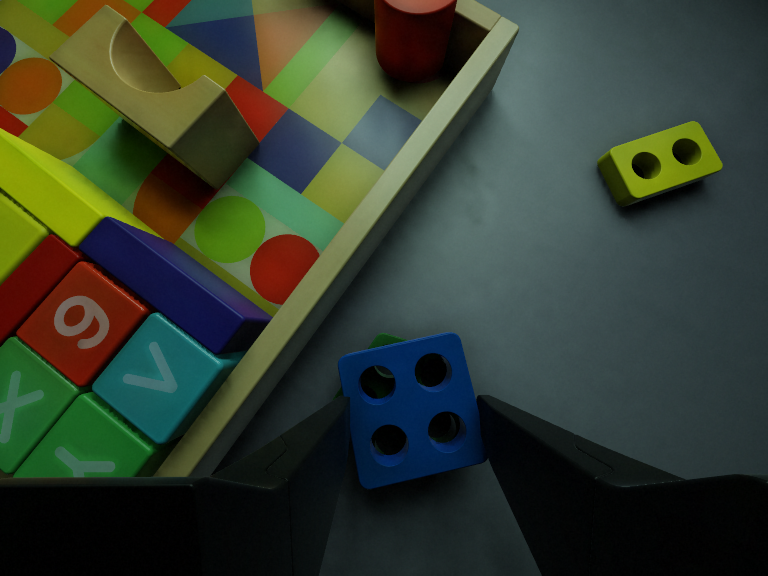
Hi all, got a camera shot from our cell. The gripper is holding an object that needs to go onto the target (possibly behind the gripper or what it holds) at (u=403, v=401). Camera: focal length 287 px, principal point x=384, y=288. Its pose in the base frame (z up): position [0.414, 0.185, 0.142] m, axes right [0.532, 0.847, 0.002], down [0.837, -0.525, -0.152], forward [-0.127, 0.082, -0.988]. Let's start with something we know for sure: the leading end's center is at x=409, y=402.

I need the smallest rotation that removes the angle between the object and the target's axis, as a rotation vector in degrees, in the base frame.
[0, 0, 0]
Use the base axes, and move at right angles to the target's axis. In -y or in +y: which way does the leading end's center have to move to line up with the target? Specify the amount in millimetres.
-y, 2 mm
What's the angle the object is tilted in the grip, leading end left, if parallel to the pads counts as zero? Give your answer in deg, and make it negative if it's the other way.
0
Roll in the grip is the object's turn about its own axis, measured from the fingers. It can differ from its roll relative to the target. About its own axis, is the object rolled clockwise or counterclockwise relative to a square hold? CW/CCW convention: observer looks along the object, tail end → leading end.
counterclockwise
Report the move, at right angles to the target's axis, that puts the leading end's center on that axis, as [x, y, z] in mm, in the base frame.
[-0.4, -2.0, 0.0]
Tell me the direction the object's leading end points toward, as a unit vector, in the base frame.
[0.00, 0.00, -1.00]
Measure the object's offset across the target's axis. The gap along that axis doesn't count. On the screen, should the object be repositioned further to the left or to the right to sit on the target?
It should be repositioned further to the left.
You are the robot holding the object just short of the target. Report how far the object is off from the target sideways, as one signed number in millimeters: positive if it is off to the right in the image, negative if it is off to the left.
+2 mm
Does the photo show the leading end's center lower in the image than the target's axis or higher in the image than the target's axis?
higher
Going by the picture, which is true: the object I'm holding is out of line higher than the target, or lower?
higher
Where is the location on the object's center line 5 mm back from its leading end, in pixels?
x=410, y=405
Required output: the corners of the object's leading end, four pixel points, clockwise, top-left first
x=339, y=355, x=453, y=330, x=483, y=451, x=362, y=479
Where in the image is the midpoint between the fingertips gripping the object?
x=409, y=410
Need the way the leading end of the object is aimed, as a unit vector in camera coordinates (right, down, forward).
[0.00, 0.15, 0.99]
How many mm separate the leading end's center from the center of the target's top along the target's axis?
Can't tell exactly from nearly end-on: roughly 0 to 12 mm. A side view would settle it.
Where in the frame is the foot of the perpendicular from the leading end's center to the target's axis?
x=404, y=404
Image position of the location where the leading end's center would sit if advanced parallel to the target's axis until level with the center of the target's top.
x=408, y=399
